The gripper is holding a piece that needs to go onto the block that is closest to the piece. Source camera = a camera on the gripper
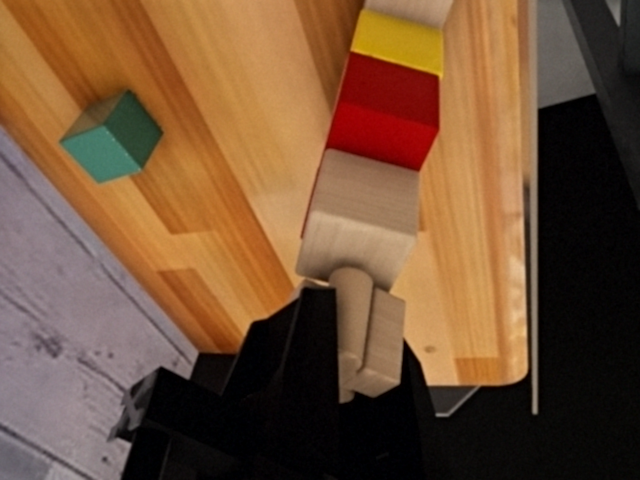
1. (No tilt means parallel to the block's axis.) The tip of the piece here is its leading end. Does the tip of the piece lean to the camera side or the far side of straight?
It leans to the camera side, by 1.6°.

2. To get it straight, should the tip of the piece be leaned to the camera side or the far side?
Lean it 1.6° to the far side.

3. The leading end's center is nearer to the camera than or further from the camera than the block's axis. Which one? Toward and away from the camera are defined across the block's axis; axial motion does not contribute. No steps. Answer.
further

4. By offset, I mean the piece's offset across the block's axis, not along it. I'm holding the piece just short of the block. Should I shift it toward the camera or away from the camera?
I should shift it toward the camera.

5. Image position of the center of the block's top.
[351, 260]

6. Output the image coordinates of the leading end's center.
[347, 296]

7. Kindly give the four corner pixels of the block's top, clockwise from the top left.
[310, 213], [418, 240], [386, 300], [293, 277]

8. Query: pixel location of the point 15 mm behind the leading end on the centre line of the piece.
[340, 341]

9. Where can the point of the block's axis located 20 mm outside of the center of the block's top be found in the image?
[343, 320]

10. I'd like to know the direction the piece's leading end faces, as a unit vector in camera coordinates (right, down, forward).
[0.17, -0.75, 0.63]

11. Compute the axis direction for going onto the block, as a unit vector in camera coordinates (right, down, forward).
[0.15, -0.74, 0.66]

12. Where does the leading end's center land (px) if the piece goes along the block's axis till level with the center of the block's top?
[348, 287]
